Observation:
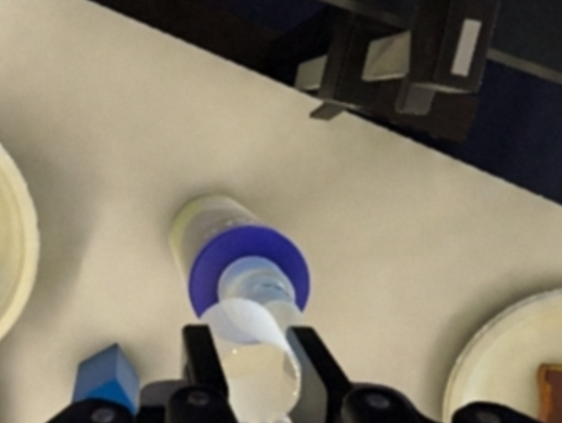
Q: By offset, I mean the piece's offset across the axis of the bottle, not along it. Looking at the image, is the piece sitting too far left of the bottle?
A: Yes
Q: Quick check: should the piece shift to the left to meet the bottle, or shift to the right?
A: It should shift to the right.
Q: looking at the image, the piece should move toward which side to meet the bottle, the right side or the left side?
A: the right side
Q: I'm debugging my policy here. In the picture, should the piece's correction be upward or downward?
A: Downward
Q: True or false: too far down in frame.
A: False
